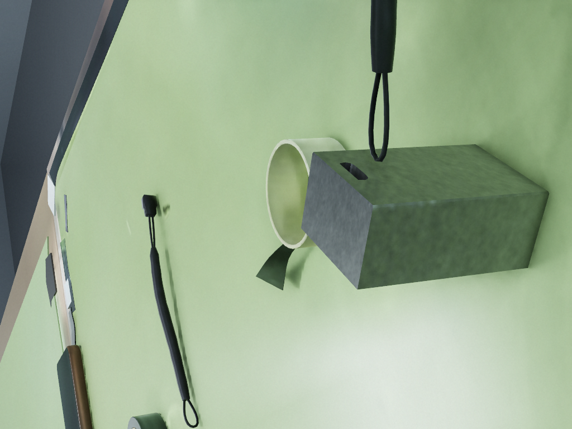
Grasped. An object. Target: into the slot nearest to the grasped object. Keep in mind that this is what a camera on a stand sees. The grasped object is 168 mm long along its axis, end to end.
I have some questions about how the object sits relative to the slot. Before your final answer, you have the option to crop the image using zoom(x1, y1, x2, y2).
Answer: zoom(240, 20, 440, 220)
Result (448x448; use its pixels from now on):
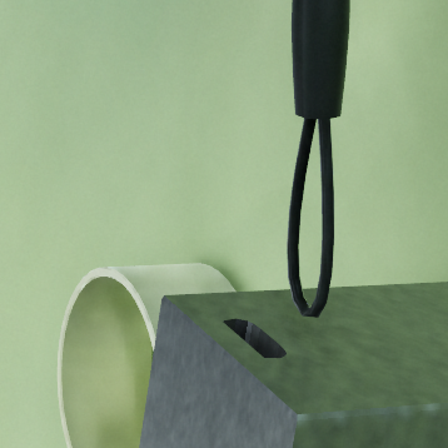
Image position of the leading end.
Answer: (306, 317)
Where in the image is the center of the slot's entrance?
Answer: (256, 338)
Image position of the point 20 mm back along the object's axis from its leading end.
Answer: (319, 155)
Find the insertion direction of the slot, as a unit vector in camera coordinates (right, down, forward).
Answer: [-0.13, 0.89, 0.43]
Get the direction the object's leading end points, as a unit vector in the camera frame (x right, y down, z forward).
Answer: [-0.02, 0.89, 0.46]
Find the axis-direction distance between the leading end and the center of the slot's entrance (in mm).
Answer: 2.5
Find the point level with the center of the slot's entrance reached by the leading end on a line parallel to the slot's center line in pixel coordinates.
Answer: (303, 336)
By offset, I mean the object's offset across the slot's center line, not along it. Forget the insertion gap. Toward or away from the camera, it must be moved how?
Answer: Toward the camera
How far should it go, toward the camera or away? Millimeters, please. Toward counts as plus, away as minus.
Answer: +2.9 mm
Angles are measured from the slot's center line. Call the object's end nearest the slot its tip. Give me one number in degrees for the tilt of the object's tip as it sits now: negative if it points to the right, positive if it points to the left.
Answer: -5.7°
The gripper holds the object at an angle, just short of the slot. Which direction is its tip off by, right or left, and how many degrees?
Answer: Right, 5.7 degrees
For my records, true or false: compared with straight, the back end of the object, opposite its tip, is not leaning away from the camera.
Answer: True
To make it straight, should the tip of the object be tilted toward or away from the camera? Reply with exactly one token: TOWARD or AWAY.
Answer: TOWARD
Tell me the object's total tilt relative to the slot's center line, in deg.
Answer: 6.3
